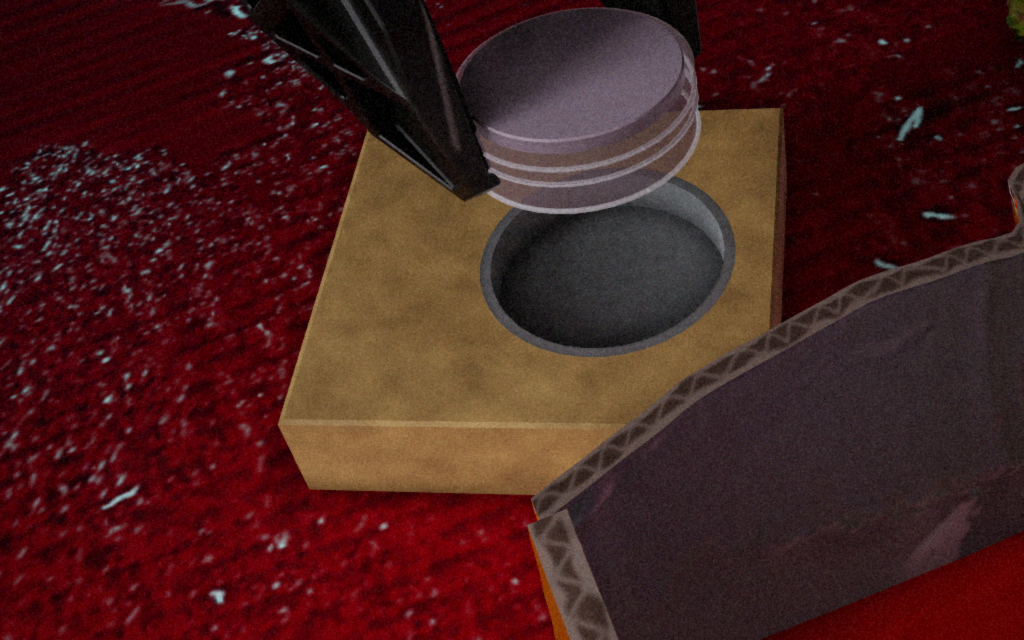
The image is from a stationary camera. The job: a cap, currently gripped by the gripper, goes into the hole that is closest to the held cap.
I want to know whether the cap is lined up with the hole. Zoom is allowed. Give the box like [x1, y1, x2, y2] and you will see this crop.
[290, 0, 750, 460]
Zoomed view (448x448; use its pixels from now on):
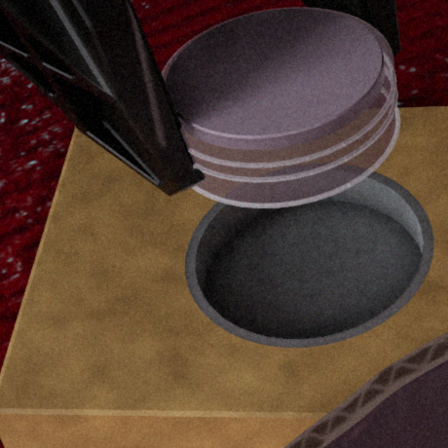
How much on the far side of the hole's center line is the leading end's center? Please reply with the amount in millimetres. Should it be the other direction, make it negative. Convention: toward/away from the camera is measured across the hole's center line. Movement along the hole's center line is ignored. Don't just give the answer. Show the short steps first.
Leading end at [284, 136], hole at [307, 250]
Gap along the axis ≈ 28.4 mm
Pushed straight in, it lands at [306, 253]
Its miss has a component of 2.7 px toward the camera
Scale that way ≈ 4.03 px/mm
Offset = 2.7 / 4.03 = 0.7 mm
So: -0.7
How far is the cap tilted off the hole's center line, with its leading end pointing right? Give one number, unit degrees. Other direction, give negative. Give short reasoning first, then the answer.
Leading end at [284, 136]
10 mm back along its center line: [276, 86]
If it were straight, that would be at [275, 90]
The difference has a component of 1.0 px right
At about 6.27 px/mm, that's 1.0 / 6.27 = 0.2 mm
Its back end leans asin(0.2 / 10) = 1° that way, so its leading end points left
So: -1
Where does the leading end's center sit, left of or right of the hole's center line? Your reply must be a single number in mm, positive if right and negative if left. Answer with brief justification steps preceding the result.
Leading end at [284, 136], hole at [307, 250]
Gap along the axis ≈ 28.4 mm
Pushed straight in, it lands at [306, 253]
Its miss has a component of 1.5 px left
Scale that way ≈ 5.58 px/mm
Offset = 1.5 / 5.58 = 0.3 mm
So: -0.3
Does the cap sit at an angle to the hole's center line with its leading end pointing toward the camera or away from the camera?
Toward
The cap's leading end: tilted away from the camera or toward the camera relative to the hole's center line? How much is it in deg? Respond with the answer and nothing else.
5° toward
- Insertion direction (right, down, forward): [0.17, 0.65, 0.74]
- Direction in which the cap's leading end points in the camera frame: [0.17, 0.71, 0.68]
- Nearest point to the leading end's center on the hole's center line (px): [285, 133]
